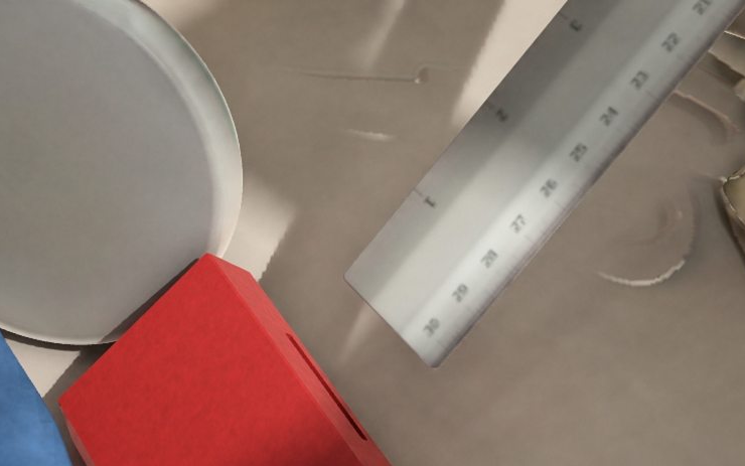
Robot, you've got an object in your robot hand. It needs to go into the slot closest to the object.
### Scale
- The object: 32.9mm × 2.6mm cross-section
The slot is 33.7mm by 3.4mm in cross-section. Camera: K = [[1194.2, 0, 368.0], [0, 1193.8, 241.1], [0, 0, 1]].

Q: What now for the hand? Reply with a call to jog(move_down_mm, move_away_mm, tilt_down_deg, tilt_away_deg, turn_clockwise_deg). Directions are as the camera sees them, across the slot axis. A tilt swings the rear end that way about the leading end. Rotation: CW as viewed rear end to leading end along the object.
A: jog(0.6, 2.2, 7, 1, 2)
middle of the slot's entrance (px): (325, 385)
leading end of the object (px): (387, 323)
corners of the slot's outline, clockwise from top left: (284, 332), (290, 334), (368, 441), (362, 439)
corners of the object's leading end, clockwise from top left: (339, 277), (344, 279), (437, 371), (432, 370)
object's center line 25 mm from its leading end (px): (457, 239)
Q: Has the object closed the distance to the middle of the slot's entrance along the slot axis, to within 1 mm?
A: no
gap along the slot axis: 21.0 mm
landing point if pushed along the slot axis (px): (321, 385)
